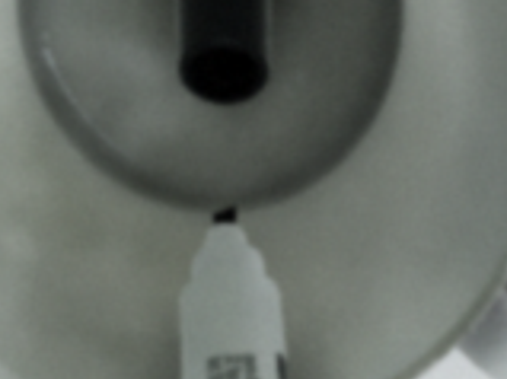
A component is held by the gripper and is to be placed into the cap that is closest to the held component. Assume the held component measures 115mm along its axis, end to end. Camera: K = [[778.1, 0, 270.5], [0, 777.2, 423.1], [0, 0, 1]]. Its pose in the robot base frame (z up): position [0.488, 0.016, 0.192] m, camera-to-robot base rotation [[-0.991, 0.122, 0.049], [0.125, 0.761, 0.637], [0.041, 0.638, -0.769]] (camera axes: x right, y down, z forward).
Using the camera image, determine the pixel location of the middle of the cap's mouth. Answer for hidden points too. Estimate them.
(224,73)

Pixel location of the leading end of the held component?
(226,210)

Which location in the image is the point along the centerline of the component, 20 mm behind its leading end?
(233,301)

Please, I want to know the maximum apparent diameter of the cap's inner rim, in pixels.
72

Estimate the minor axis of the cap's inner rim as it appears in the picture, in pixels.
53

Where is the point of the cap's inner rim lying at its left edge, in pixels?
(187,72)

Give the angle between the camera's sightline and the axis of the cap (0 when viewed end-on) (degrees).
47

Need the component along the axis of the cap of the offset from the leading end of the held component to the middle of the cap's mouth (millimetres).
27.1

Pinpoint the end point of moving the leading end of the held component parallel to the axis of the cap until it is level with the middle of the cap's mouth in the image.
(225,89)

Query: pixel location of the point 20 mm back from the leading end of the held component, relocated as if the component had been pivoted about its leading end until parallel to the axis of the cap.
(226,311)

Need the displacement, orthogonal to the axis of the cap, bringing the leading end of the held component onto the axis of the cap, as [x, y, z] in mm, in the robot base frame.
[-0.2, -3.3, 2.0]

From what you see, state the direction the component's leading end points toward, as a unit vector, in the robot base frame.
[0.00, -0.38, -0.92]

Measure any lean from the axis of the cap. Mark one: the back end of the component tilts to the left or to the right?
right

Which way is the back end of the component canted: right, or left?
It's canted right.

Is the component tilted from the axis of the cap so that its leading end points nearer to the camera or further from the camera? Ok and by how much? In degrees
9° further

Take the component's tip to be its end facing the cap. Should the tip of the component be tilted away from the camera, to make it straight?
No

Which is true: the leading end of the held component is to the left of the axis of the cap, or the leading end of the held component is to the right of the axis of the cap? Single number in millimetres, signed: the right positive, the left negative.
0.3

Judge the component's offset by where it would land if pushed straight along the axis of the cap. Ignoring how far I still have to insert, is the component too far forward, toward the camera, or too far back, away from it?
It's too far back.

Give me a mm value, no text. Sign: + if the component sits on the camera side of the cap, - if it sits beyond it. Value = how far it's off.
-3.9

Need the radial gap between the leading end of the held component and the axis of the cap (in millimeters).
3.9
